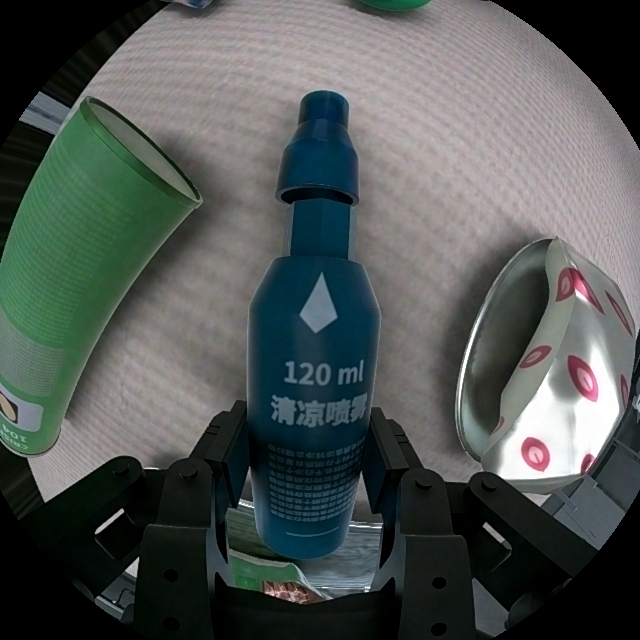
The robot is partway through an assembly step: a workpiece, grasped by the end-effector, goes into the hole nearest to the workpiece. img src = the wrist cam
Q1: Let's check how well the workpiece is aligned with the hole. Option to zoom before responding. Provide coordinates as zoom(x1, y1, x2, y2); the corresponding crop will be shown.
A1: zoom(130, 110, 480, 460)
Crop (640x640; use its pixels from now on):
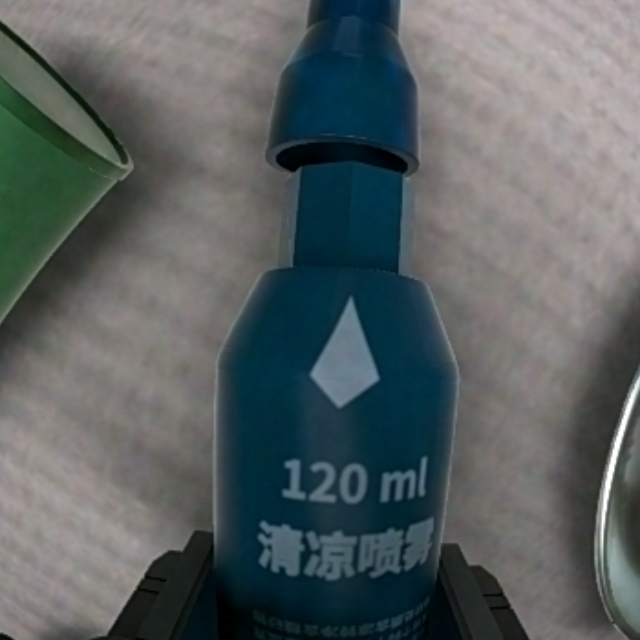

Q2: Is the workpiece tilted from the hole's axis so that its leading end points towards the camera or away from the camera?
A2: Away

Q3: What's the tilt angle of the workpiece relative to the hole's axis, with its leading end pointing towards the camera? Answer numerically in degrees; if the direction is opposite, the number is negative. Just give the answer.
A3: -6

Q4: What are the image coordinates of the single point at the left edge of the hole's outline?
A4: (275, 161)

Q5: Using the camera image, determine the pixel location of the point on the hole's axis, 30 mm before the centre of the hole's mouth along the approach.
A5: (330, 320)

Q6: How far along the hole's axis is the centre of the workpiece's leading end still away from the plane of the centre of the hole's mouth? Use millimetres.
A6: 5.0 mm

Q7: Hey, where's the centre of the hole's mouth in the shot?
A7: (341, 164)

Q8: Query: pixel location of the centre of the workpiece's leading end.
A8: (350, 186)

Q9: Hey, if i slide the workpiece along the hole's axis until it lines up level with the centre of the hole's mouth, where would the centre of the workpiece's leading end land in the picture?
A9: (352, 160)

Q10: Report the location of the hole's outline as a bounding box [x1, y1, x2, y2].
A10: [276, 141, 408, 181]

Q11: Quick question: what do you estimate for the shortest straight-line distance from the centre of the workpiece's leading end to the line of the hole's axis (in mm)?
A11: 3.1
